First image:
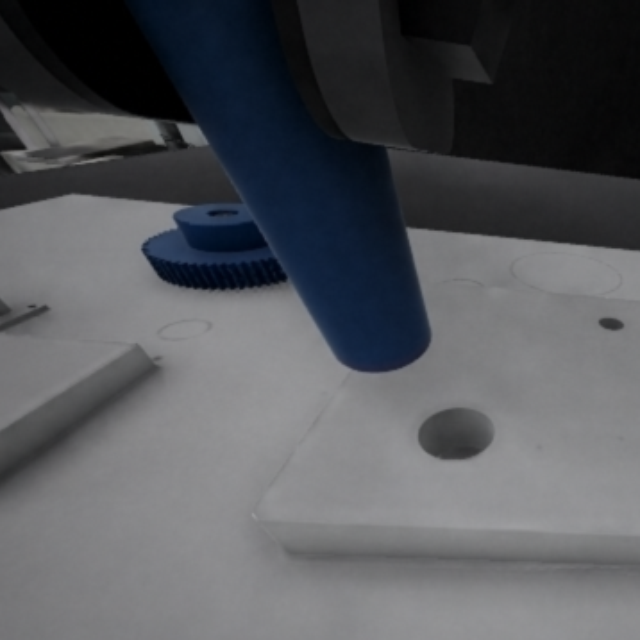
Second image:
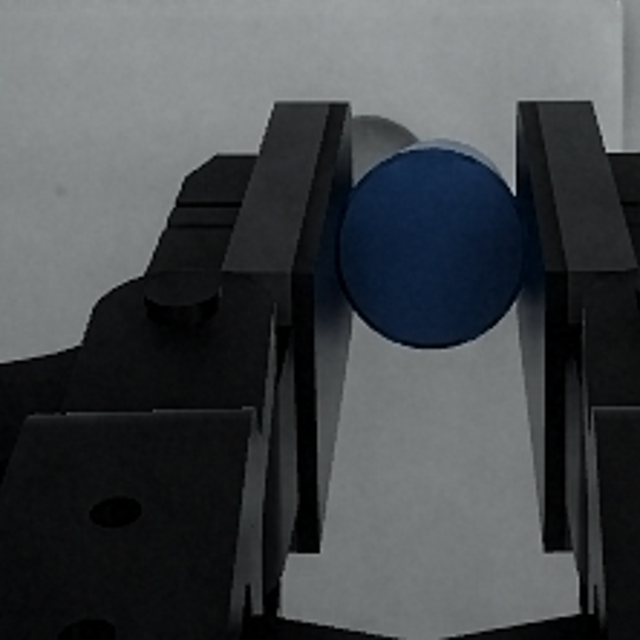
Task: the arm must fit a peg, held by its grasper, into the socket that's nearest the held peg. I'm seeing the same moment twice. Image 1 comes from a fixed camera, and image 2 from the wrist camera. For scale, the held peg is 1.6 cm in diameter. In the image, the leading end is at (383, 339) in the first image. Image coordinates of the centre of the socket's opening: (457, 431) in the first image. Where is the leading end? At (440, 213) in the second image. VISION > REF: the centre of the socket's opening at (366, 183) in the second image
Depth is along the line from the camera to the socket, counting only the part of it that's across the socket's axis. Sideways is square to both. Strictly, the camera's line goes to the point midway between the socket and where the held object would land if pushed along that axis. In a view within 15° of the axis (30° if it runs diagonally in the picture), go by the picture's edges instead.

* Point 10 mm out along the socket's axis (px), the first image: (452, 397)
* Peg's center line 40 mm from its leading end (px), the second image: (433, 239)
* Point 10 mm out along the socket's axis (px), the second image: (362, 205)
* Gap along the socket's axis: 2.48 cm
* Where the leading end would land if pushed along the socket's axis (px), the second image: (441, 155)
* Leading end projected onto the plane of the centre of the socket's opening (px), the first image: (410, 440)
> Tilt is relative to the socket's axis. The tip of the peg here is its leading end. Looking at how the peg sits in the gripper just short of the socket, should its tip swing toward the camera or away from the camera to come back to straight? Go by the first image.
Its tip should swing 13° toward the camera.
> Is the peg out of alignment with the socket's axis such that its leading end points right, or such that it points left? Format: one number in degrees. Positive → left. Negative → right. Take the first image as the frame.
-4
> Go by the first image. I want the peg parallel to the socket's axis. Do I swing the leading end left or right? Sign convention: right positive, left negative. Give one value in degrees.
-4
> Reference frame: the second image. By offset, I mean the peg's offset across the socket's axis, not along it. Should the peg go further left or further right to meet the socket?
left
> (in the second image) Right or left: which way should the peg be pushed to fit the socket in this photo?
It should be pushed to the left.
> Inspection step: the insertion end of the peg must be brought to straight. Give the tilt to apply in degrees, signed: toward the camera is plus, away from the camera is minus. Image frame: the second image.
13°
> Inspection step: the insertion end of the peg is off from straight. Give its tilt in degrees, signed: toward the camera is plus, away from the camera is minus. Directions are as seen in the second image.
-13°
